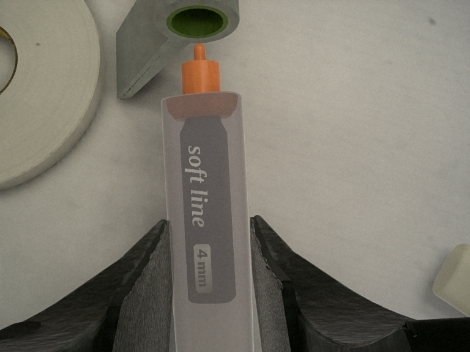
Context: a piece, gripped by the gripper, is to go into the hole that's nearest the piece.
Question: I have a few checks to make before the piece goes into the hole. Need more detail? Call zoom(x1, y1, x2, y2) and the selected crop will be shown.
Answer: zoom(40, 0, 280, 240)
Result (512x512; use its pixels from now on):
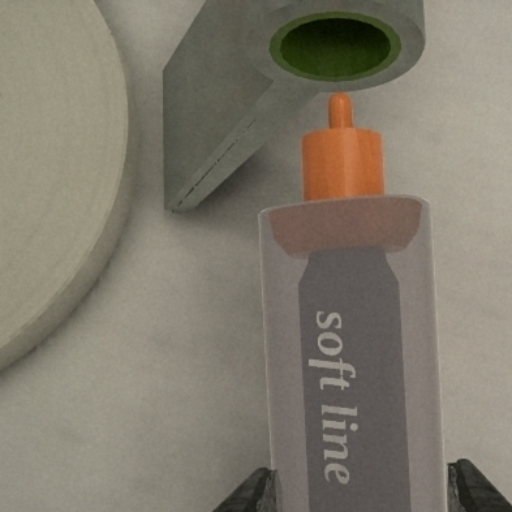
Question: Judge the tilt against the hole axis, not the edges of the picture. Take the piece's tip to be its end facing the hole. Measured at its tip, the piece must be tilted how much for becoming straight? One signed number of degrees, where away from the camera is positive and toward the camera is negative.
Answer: +10°
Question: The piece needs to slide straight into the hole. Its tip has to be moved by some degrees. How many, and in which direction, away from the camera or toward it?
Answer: 10 degrees, away from the camera.
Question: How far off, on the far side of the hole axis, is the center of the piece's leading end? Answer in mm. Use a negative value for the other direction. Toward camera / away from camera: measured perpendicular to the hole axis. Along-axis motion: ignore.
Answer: 0.4
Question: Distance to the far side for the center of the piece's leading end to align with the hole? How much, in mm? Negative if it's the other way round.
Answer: -0.4
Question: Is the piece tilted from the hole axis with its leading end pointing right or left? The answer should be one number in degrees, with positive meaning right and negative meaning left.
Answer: 0
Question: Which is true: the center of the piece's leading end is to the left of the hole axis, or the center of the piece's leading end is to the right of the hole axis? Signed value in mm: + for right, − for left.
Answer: 0.2
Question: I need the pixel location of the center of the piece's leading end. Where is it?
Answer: (339, 92)
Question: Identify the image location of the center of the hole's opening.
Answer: (335, 48)
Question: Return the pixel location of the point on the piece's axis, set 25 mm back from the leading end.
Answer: (348, 264)
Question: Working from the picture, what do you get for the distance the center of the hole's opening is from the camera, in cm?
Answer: 15.3 cm
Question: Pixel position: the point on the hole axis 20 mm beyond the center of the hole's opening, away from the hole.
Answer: (341, 177)
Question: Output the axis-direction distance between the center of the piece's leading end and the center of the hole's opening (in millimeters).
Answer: 6.8
